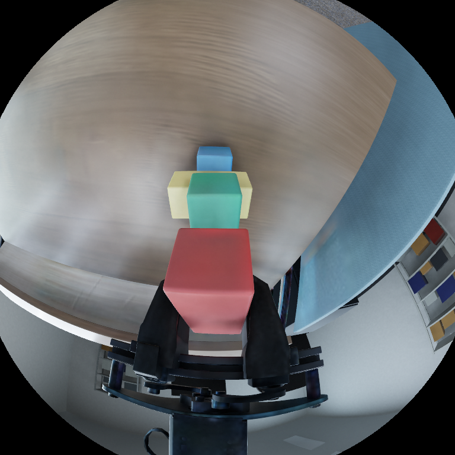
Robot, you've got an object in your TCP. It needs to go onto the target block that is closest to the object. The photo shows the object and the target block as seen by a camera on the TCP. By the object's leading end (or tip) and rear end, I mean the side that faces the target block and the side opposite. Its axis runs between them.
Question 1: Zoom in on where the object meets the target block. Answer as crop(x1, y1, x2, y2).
crop(120, 140, 330, 350)
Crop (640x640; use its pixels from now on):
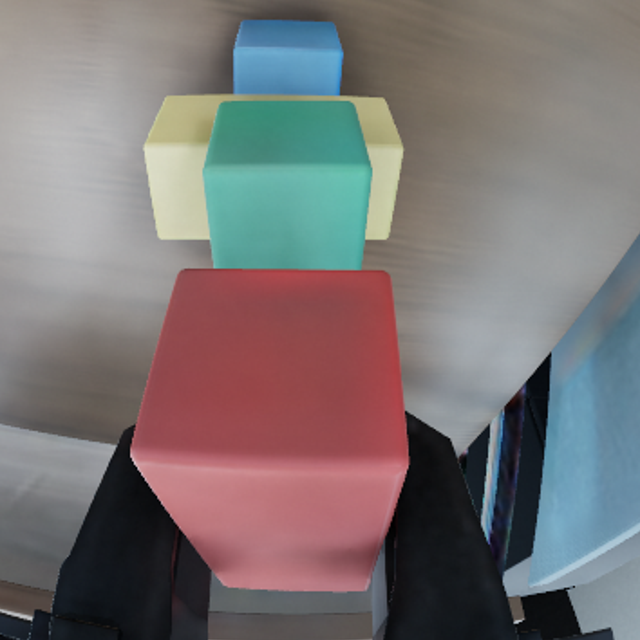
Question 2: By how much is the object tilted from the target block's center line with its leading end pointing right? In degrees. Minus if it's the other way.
+4
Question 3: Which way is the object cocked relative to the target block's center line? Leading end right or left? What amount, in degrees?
4° right
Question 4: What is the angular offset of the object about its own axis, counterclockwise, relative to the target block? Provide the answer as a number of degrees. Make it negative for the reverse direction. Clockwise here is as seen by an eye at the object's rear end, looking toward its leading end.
+3
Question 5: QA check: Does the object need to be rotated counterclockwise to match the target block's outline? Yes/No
No
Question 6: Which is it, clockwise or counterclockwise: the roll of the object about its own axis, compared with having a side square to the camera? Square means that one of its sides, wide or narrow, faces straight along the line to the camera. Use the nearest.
counterclockwise
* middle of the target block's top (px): (288, 294)
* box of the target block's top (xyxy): [200, 168, 375, 380]
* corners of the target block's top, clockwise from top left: (200, 169), (375, 168), (349, 378), (228, 380)
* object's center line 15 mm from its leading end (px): (288, 467)
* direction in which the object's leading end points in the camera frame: [0.01, -0.68, 0.73]
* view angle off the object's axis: 57°
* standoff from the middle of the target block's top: 24 mm
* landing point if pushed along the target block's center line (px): (289, 294)
